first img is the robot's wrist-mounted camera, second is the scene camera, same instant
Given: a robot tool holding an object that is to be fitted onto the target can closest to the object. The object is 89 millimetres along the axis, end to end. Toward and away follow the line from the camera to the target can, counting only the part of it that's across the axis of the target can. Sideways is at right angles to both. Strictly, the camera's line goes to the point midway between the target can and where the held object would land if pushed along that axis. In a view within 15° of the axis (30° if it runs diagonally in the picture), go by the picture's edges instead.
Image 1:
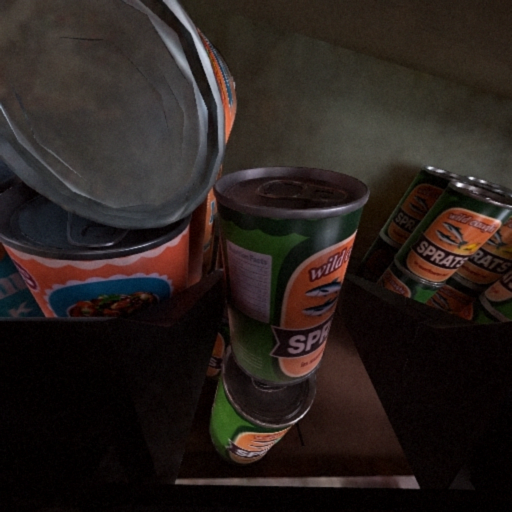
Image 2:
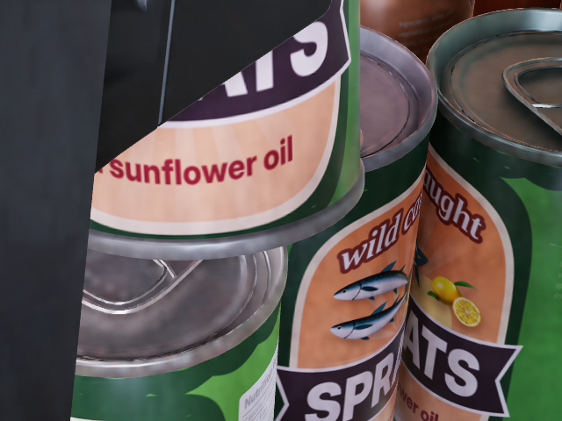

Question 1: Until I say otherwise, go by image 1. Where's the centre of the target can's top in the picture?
(270, 367)

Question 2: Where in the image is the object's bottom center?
(276, 338)

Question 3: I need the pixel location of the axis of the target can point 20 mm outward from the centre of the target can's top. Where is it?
(279, 348)

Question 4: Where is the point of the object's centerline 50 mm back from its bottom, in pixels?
(281, 269)

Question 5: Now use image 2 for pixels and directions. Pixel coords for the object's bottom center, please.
(195, 186)

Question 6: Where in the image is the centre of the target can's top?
(120, 250)

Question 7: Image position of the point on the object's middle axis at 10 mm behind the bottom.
(192, 127)

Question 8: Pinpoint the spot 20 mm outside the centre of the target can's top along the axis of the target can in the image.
(118, 146)

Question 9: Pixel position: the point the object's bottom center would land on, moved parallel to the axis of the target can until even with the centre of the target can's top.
(194, 230)

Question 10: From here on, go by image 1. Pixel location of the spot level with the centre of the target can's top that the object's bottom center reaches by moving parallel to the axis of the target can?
(272, 346)

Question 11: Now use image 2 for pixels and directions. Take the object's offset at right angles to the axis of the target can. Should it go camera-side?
Yes.

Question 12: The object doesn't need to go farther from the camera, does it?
No, it doesn't.

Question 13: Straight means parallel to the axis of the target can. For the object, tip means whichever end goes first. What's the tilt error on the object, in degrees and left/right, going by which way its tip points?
3° right

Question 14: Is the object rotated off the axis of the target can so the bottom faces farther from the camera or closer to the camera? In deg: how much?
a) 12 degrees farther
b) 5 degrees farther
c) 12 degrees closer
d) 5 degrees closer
c

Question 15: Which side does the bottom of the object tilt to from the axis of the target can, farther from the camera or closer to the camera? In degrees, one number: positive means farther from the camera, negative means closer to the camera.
-12

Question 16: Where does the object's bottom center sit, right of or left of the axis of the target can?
Right

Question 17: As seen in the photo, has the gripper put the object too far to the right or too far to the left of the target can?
It has put it too far to the right.

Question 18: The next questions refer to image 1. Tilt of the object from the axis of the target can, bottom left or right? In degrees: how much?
Right, 13 degrees

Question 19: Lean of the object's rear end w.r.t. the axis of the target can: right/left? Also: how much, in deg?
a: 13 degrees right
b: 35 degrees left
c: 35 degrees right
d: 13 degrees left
d
